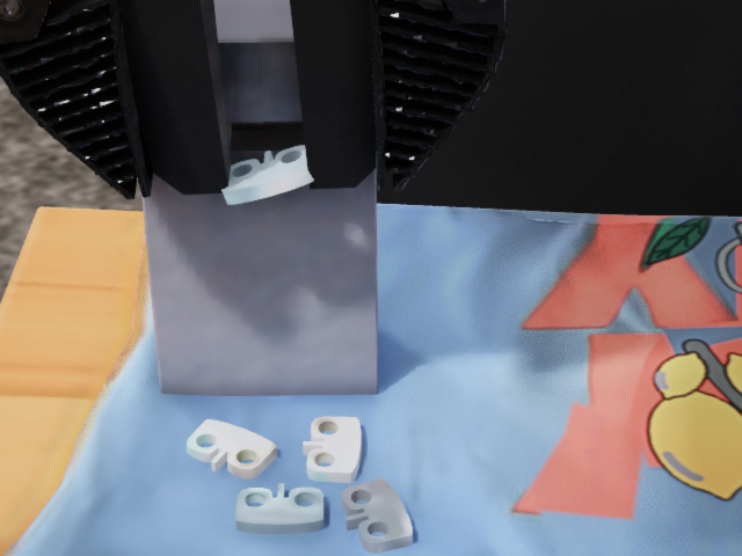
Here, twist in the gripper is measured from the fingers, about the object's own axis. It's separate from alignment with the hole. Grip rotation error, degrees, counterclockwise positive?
+15°
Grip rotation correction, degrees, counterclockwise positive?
-15°
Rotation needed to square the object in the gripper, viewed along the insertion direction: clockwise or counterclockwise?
Clockwise
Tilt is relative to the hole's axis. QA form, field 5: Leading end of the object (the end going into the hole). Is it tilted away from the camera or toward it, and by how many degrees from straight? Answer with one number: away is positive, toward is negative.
3°
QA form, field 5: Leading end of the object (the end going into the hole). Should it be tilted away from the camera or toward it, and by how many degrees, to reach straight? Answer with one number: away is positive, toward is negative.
-3°
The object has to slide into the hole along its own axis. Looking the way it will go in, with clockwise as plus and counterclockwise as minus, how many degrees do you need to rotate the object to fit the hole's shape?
+17°
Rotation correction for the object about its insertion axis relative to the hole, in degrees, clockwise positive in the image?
+17
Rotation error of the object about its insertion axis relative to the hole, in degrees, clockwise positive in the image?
-17
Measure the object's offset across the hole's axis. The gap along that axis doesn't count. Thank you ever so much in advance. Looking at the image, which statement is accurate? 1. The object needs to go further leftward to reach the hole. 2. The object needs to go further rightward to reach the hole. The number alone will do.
2
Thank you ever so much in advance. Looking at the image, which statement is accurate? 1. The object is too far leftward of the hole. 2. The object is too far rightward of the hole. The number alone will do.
1
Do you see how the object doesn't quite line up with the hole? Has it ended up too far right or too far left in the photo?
It's ended up too far left.
